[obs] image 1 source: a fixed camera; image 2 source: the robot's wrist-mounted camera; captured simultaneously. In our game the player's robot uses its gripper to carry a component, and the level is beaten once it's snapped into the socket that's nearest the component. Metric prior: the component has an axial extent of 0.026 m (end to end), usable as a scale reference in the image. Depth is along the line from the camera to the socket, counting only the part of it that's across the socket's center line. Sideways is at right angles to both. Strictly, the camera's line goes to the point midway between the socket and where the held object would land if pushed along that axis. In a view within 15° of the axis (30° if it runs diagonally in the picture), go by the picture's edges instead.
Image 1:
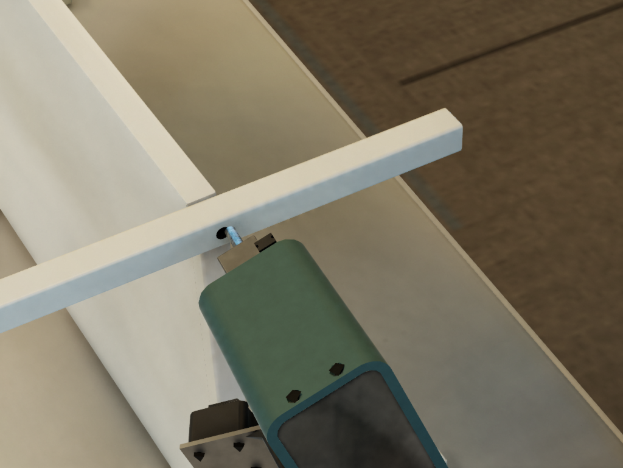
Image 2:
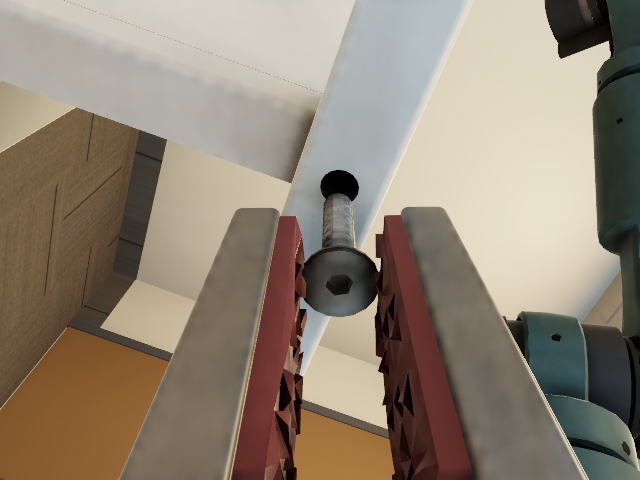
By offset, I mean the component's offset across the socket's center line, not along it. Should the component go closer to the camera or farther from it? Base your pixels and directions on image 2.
Closer

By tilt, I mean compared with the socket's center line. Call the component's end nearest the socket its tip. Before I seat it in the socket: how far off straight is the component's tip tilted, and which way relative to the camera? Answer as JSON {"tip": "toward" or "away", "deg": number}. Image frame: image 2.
{"tip": "away", "deg": 6.8}

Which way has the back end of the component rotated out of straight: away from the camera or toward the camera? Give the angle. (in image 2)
Toward the camera, 6.8°

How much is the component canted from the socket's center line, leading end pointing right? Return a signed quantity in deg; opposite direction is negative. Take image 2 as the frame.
-5.9

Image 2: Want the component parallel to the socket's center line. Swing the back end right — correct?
No
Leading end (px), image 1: (229, 230)
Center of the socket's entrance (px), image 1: (222, 233)
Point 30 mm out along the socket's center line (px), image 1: (256, 276)
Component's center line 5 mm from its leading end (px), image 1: (233, 236)
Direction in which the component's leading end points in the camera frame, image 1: [-0.38, -0.56, 0.74]
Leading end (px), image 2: (337, 205)
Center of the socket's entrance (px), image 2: (339, 187)
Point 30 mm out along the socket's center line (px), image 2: (310, 297)
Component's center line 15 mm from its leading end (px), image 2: (338, 245)
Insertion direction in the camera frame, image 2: [0.15, -0.52, 0.84]
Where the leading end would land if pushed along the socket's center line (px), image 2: (338, 203)
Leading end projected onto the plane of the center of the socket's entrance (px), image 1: (228, 229)
